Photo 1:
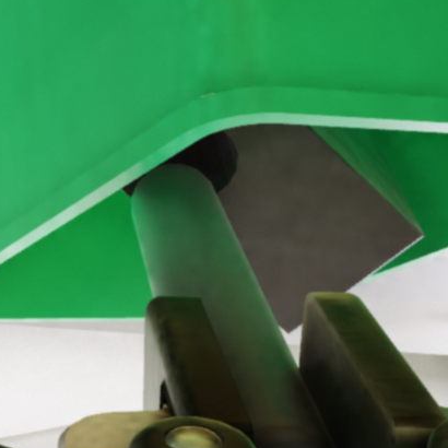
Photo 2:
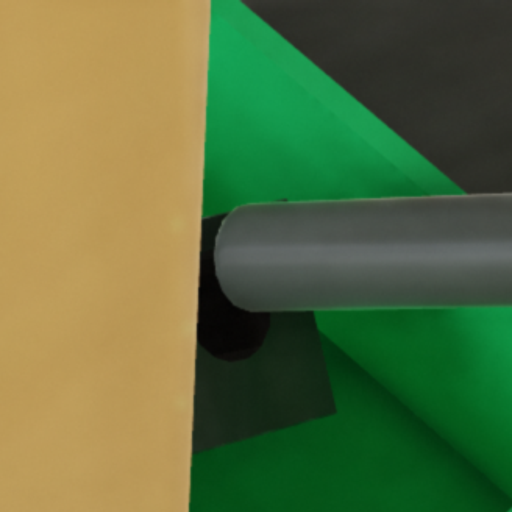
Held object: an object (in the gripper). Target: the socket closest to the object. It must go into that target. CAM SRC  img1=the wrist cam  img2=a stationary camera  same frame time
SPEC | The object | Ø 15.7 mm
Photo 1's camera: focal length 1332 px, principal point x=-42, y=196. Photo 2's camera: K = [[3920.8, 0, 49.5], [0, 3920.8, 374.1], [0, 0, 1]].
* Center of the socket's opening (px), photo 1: x=191, y=162
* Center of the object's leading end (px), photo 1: x=172, y=201
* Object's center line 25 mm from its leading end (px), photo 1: x=189, y=247
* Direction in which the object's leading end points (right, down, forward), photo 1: [0.04, -0.31, 0.95]
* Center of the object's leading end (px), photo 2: x=240, y=257
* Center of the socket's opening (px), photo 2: x=227, y=304
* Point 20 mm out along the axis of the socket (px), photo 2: x=319, y=285
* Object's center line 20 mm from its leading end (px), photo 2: x=353, y=254
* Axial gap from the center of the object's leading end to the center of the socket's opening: 5.8 mm
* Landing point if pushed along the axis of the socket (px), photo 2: x=214, y=263
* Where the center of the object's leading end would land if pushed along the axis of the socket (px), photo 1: x=169, y=185
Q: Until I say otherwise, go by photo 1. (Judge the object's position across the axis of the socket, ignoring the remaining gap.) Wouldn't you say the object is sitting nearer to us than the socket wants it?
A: No
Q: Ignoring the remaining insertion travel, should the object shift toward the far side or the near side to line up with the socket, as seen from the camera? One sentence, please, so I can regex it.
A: It should shift toward the near side.
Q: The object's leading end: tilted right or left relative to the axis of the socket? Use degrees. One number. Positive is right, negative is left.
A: -3
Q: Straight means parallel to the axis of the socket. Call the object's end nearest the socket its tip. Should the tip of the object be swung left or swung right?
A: It should be swung right.
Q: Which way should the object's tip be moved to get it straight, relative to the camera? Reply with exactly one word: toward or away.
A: toward
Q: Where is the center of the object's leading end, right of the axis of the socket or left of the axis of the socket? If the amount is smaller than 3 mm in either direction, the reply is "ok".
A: Left
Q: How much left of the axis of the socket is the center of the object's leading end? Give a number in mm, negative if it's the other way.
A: 5.1
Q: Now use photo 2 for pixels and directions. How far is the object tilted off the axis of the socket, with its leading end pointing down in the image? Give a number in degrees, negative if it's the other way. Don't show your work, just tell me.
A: -9
